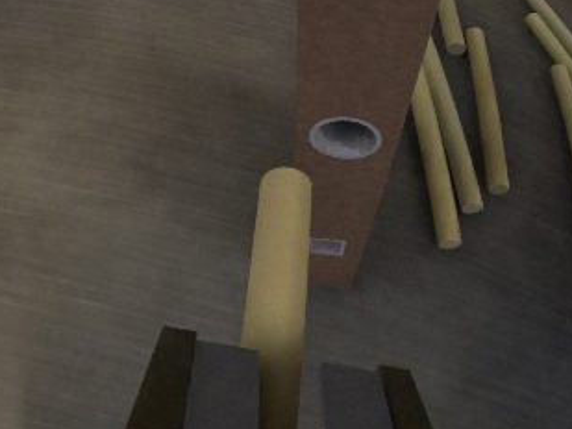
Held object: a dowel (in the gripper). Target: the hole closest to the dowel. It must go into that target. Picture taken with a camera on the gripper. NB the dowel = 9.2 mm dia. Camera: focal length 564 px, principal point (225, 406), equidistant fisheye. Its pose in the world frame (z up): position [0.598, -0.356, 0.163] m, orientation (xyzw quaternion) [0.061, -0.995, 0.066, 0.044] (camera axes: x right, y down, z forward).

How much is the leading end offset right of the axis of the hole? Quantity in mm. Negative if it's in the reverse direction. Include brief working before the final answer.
Leading end at (286, 184), hole at (345, 138)
Gap along the axis ≈ 16.2 mm
Pushed straight in, it lands at (292, 115)
Its miss has a component of 54.4 px left
Scale that way ≈ 5.03 px/mm
Offset = 54.4 / 5.03 = 10.8 mm
Final answer: -10.8
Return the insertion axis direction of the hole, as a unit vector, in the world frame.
[0.00, -1.00, 0.00]
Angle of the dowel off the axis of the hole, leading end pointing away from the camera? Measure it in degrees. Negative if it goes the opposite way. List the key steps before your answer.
If it were straight, the dowel would be seen about 59° from end-on
It's seen about 45° from end-on
Its rear end leans 59 - 45 = 14° toward the camera, so its leading end points away from the camera
Final answer: 14
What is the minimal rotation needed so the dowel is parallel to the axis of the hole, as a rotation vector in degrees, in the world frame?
[-14, 0, 2]
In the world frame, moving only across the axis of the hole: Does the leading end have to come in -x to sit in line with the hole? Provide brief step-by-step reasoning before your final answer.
Move right ≈ 10.8 mm, along [-0.98, 0.00, 0.21]
Move away from the camera ≈ 6.5 mm, along [-0.21, 0.00, -0.98]
x: 10.8 × -0.98 + 6.5 × -0.21 = -11.9 mm
Final answer: yes
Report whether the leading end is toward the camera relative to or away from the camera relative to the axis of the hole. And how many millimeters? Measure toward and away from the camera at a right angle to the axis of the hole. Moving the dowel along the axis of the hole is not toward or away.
toward, 6.5 mm
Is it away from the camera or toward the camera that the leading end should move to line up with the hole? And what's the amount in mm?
away, 6.5 mm
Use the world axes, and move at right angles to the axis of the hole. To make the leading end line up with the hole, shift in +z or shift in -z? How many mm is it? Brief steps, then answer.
Move right ≈ 10.8 mm, along [-0.98, 0.00, 0.21]
Move away from the camera ≈ 6.5 mm, along [-0.21, 0.00, -0.98]
z: 10.8 × 0.21 + 6.5 × -0.98 = -4.1 mm
Final answer: -z, 4.1 mm
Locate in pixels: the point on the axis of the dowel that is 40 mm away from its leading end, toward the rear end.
(268, 380)
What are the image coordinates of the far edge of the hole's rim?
(343, 155)
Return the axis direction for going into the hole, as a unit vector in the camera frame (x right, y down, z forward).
[0.12, -0.98, 0.14]
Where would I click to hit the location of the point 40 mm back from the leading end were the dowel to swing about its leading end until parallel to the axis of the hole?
(264, 399)
